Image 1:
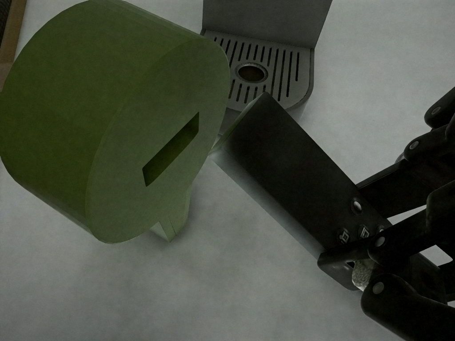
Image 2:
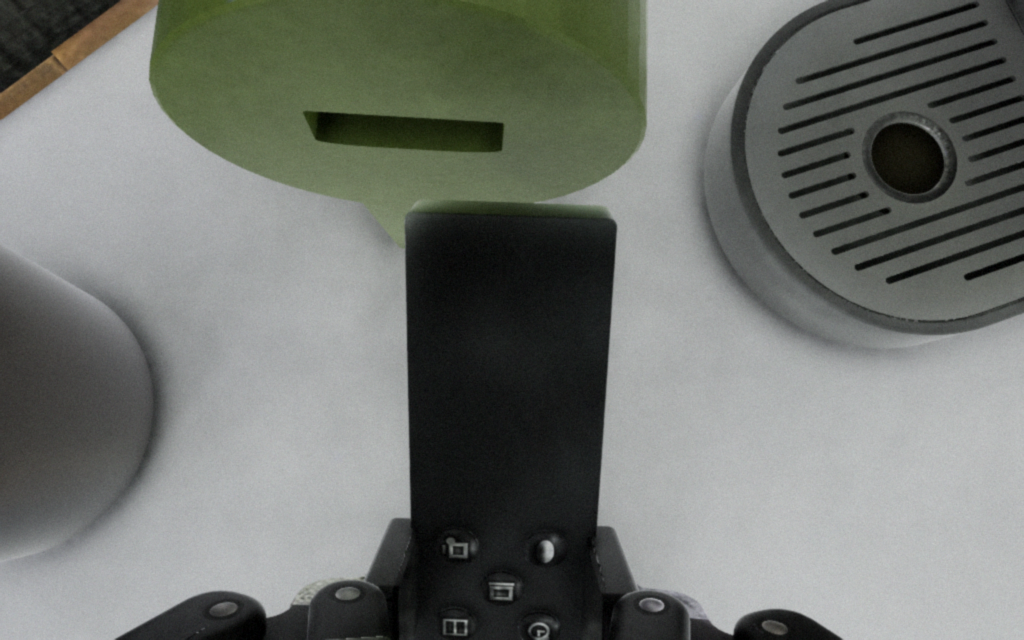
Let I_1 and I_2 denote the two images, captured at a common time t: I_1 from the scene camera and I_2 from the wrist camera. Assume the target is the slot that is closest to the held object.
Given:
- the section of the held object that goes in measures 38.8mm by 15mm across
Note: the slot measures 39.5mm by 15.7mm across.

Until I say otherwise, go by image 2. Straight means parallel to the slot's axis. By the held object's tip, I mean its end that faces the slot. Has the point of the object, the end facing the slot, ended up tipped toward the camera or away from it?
Toward the camera

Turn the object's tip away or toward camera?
away

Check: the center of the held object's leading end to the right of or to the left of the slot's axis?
Right

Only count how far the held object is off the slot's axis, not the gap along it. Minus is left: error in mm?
21.4 mm

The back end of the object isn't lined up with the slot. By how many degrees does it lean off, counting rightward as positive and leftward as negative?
+3°

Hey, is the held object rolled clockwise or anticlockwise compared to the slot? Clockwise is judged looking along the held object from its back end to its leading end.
Anticlockwise

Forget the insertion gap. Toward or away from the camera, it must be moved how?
Away from the camera

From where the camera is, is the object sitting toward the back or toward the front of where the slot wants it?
front

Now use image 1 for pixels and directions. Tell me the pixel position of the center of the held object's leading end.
(235,122)

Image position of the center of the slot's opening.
(173,149)

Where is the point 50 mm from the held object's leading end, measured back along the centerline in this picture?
(309,196)

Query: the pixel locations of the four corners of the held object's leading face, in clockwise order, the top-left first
(248,102), (266,89), (220,146), (204,156)

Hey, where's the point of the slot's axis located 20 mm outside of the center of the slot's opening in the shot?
(211,170)

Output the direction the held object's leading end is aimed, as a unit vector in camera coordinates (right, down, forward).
[-0.70, -0.68, -0.22]

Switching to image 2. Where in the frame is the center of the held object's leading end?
(511,207)

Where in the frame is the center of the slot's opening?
(406,133)

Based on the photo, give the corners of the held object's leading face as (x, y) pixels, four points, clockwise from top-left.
(415,197), (610,203), (618,218), (403,212)

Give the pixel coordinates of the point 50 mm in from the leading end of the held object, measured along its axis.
(505,443)

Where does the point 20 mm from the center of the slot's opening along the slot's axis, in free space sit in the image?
(400,227)

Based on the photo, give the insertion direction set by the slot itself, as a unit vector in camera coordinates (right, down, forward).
[0.04, -0.98, 0.19]

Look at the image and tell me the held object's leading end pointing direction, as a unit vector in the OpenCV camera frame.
[0.03, -0.94, -0.33]

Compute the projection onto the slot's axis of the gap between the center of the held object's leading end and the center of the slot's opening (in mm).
18.2 mm

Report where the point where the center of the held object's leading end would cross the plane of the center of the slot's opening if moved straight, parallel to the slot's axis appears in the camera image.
(515,118)

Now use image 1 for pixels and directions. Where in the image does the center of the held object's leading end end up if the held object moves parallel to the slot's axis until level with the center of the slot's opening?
(201,104)
